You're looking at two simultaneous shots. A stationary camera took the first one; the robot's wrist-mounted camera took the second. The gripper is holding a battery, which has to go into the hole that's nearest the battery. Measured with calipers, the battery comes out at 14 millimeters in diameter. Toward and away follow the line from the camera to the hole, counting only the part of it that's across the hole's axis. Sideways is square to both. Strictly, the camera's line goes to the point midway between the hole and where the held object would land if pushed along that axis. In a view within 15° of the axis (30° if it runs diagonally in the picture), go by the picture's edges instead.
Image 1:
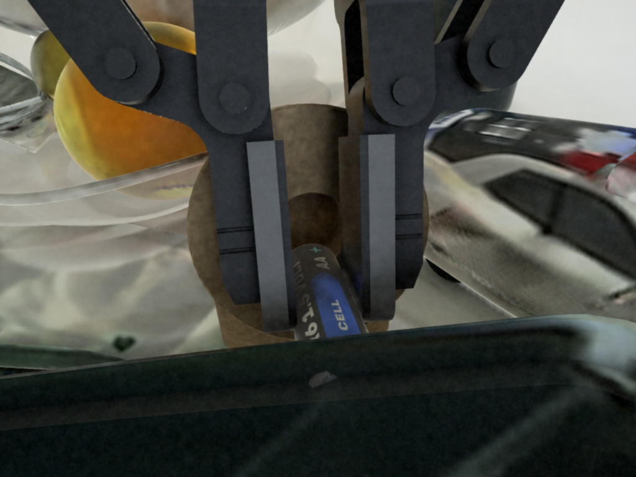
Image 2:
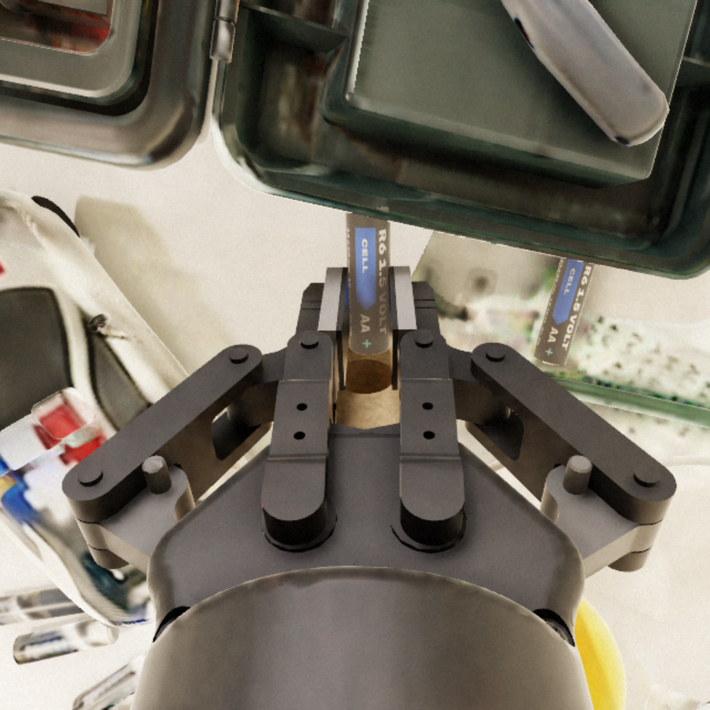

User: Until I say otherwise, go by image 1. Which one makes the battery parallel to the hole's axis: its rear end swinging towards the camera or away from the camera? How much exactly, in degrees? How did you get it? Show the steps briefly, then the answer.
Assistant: If it were straight, the battery would be seen about 19° from end-on
It's seen about 26° from end-on
Its rear end leans 26 - 19 = 7° away from the camera, so its leading end points towards the camera
Final answer: towards, 7 degrees

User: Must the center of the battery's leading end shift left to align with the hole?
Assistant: no

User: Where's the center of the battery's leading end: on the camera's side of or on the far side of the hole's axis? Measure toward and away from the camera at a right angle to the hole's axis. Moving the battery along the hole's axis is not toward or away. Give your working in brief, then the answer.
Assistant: Image 1: leading end at (309, 266), hole at (311, 230)
Image 2: leading end at (369, 349), hole at (365, 376)
Let g be the gap along the axis, d the offset away from image 1's camera, and s the offset to the right in image 1
s ≈ -4.1 mm
In image 1 it looks 8.1 mm out along the axis: 0.27 g + 0.96 d + 0.06 s = 8.1
In image 2 it looks 9.2 mm out along the axis: 0.81 g + 0.55 d - 0.18 s = 9.2
Solving: g = 5.6 mm, d = 7.1 mm
Final answer: far side
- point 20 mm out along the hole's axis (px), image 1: (322, 252)
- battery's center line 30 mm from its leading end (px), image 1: (329, 331)
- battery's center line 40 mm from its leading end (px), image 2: (368, 234)
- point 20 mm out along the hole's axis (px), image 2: (364, 324)
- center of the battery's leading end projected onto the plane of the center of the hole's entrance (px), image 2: (369, 362)
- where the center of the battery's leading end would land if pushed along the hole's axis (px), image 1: (307, 260)

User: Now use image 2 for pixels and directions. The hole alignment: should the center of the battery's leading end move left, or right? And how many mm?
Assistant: left, 1.6 mm

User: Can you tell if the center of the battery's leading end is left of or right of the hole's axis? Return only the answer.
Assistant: right
